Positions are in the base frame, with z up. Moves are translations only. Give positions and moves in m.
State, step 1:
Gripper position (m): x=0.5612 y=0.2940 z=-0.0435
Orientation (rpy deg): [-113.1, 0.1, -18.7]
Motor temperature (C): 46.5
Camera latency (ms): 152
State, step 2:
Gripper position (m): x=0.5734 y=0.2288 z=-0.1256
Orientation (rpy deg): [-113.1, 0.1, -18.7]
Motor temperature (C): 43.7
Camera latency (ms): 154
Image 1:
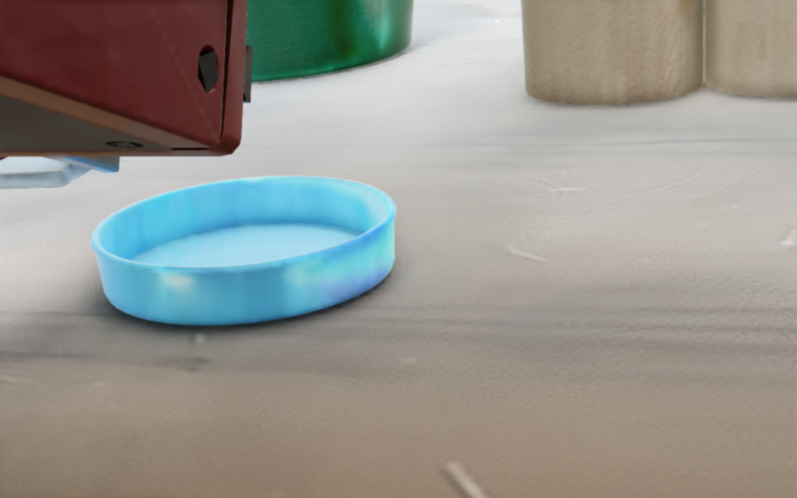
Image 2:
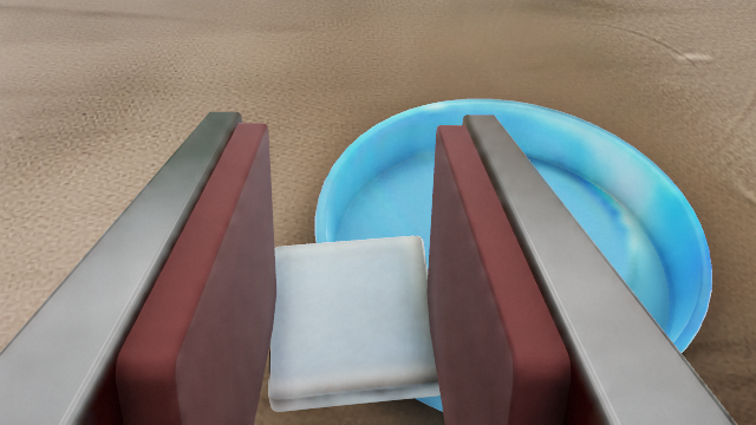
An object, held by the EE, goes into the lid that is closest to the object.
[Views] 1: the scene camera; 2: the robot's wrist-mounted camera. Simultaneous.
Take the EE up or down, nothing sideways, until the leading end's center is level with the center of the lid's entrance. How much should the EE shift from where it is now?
x=0.0000 y=0.0000 z=-0.0194

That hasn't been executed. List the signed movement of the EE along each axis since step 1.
x=0.0122 y=-0.0652 z=-0.0821
